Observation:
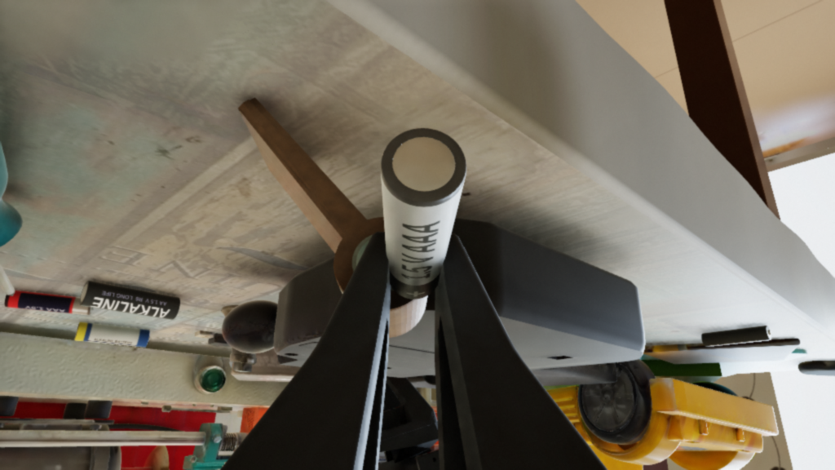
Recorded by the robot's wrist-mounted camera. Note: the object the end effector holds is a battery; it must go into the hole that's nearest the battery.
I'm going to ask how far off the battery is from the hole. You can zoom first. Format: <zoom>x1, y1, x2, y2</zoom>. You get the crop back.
<zoom>320, 170, 500, 350</zoom>
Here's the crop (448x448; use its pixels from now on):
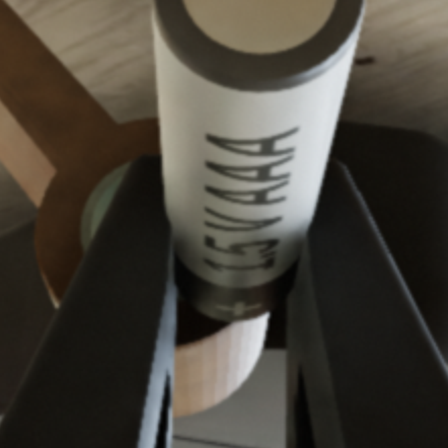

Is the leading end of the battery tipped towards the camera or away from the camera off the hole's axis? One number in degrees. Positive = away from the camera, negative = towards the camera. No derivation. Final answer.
-1

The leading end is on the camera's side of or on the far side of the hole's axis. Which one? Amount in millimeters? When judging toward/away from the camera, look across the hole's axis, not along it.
Camera's side, 5.4 mm

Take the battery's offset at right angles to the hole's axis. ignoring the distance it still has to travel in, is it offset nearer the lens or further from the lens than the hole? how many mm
nearer the lens, 5.4 mm

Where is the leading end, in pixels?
(233, 265)

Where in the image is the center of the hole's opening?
(158, 228)

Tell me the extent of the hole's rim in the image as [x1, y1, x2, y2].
[91, 166, 225, 293]

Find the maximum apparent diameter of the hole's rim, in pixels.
135 px

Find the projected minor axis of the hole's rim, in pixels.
127 px

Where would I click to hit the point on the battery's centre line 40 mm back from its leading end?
(255, 25)

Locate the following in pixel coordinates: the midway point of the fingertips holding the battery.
(235, 206)

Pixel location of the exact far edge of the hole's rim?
(157, 165)

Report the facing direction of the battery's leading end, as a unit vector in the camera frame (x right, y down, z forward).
[-0.03, 0.38, 0.92]

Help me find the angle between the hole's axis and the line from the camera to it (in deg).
19°

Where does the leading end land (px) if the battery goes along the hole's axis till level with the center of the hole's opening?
(232, 287)

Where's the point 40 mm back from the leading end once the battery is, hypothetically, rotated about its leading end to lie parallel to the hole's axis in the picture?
(250, 34)
